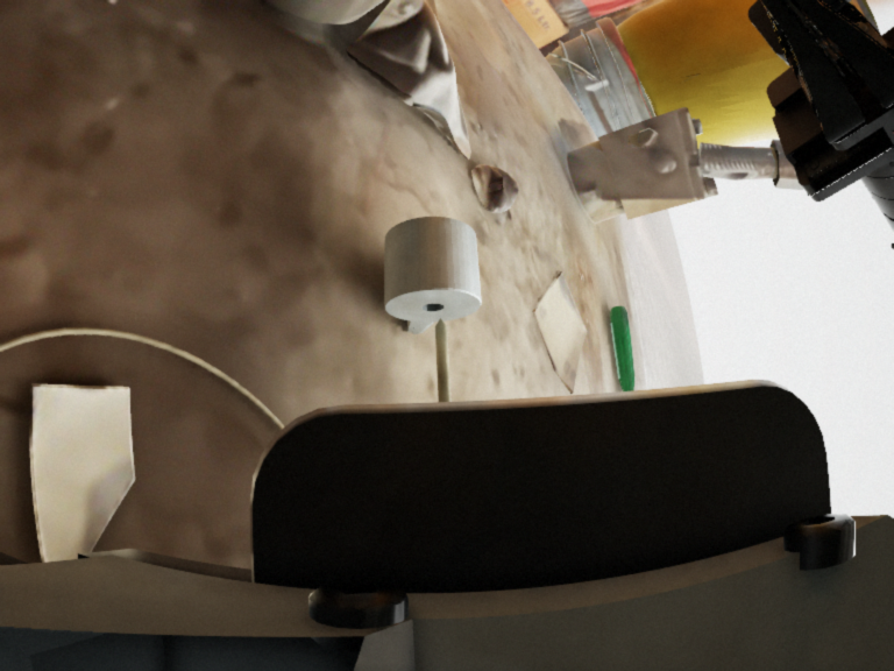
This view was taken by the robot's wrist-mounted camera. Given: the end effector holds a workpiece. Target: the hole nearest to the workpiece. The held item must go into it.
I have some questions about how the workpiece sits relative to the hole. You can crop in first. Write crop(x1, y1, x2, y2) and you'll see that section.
crop(380, 270, 500, 390)
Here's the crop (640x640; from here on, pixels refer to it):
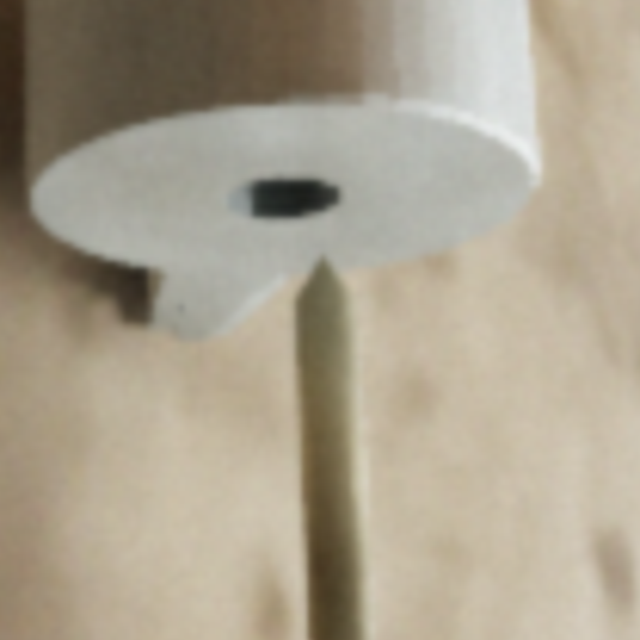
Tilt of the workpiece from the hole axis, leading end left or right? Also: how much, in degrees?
0°
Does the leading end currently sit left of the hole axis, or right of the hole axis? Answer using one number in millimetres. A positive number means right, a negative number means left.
2
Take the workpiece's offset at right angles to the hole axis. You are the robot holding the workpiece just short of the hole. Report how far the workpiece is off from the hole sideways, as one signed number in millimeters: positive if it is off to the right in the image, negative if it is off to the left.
+2 mm
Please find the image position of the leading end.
x=323, y=254
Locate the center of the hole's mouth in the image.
x=283, y=198
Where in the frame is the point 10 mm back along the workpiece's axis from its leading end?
x=331, y=414
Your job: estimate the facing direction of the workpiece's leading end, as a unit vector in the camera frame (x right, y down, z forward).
[-0.05, -0.96, 0.29]
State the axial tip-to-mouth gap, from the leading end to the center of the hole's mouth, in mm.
4
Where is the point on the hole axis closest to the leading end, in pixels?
x=285, y=255
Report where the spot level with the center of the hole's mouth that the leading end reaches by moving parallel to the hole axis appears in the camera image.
x=320, y=198
